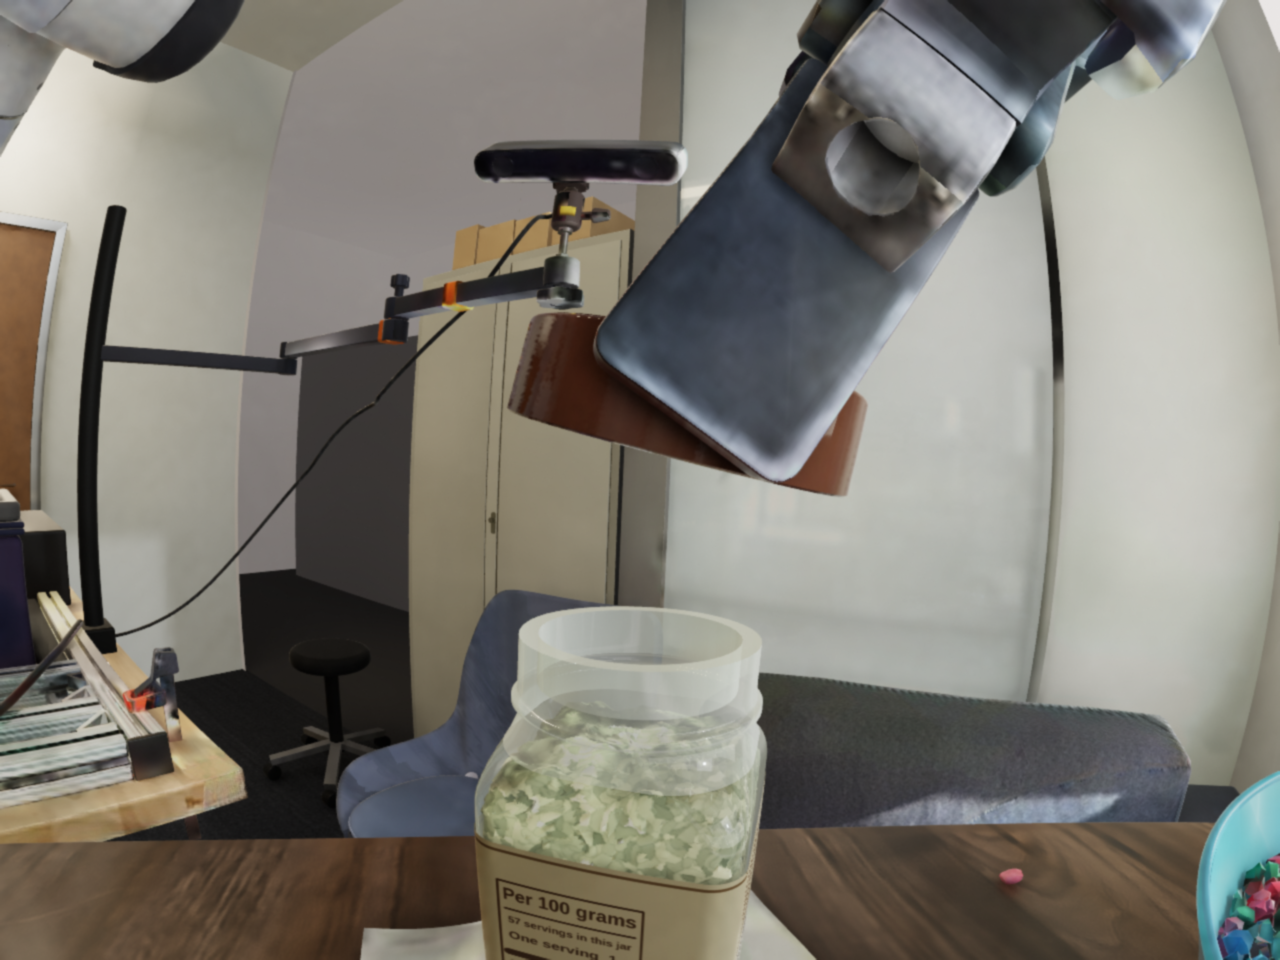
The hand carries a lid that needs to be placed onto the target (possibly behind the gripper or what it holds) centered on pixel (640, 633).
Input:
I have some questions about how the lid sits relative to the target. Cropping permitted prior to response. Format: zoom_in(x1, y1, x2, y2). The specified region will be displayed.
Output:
zoom_in(420, 200, 1130, 910)
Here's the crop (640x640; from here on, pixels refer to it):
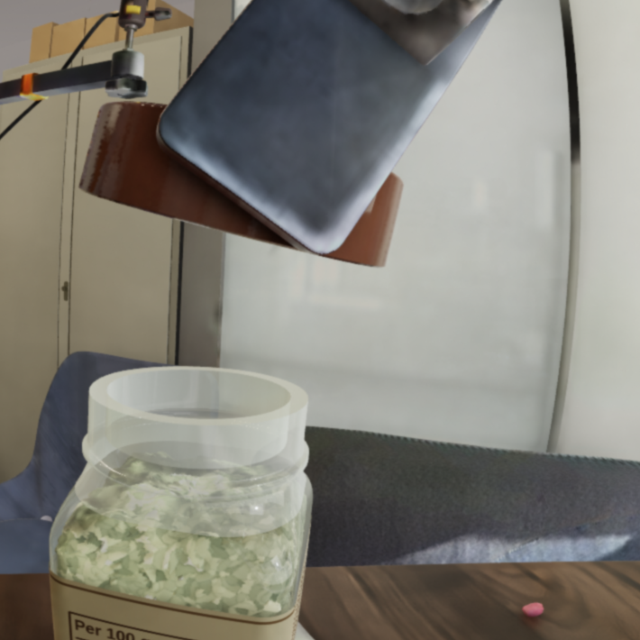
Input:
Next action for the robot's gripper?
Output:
Swing the lid's upper end 12° left and 4° away from the camera, pivoting on its bottom. Shift the lid 4 mm left and 15 mm away from the camera. Then push it straight on.
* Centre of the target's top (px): (199, 390)
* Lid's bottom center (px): (232, 226)
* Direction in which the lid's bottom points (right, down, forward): [-0.24, 0.96, 0.10]
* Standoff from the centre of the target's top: 28 mm
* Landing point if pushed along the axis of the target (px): (222, 417)
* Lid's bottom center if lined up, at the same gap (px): (206, 227)
